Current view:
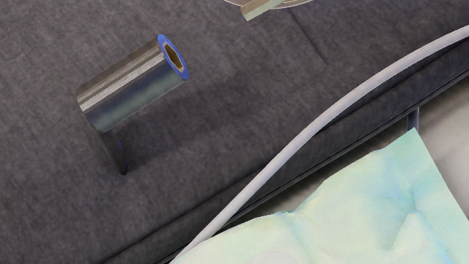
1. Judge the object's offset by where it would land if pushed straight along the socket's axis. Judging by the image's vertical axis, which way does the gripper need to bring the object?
Up
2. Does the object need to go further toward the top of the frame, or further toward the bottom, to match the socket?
Further toward the top
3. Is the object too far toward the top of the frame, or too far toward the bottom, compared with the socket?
Too far toward the bottom
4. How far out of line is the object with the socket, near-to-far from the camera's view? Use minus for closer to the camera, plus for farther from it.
+3.1 mm
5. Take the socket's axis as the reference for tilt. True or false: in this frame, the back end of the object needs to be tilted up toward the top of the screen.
True
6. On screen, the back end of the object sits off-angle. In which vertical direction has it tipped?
Down
